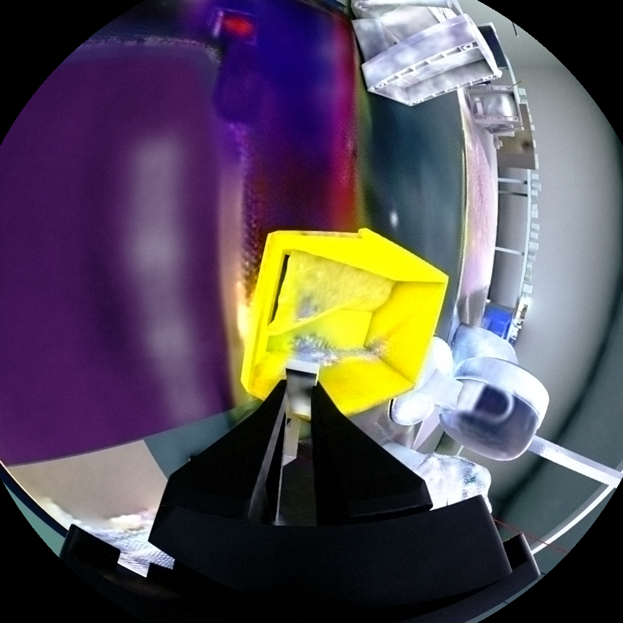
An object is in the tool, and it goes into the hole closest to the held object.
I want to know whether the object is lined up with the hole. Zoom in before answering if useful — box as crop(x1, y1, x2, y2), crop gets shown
crop(220, 360, 350, 490)
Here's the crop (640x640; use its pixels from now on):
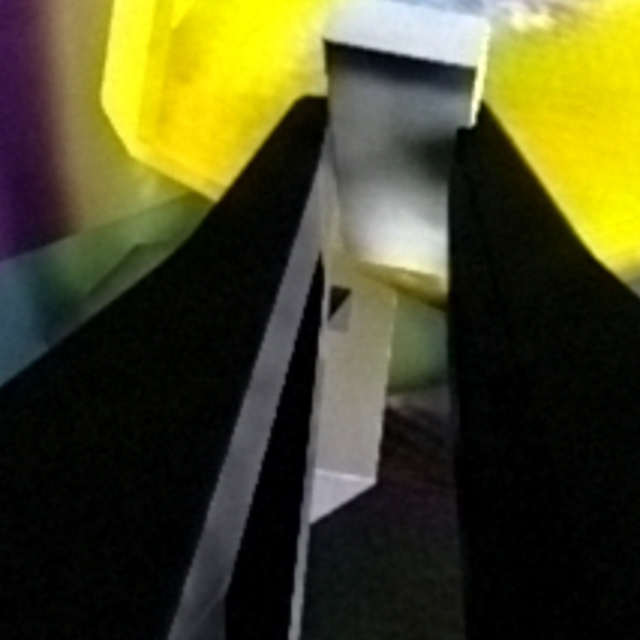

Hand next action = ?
Tilt the object's back end 15° to the right and 3° toward the top of the picture, pivoting on its leading end. Roll it 5° anticlockwise, as seen from its back end. Move the object 6.9 mm to the left and 1.7 mm toward the top of the picture. Then guide it straight in.

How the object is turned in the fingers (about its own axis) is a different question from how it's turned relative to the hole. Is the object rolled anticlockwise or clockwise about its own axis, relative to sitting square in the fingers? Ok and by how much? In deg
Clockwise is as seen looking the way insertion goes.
10° clockwise

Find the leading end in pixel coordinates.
[399, 249]

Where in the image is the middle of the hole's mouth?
[297, 300]

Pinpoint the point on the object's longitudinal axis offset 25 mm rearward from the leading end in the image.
[402, 171]

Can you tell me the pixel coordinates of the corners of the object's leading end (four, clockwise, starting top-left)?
[350, 222], [456, 242], [449, 277], [342, 256]

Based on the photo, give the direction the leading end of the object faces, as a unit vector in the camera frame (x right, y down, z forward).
[-0.05, 0.67, 0.74]

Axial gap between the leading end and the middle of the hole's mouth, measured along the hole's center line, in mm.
28.0 mm

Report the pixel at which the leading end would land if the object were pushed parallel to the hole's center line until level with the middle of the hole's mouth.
[344, 317]

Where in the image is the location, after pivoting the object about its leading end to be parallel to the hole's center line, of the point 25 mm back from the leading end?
[465, 165]
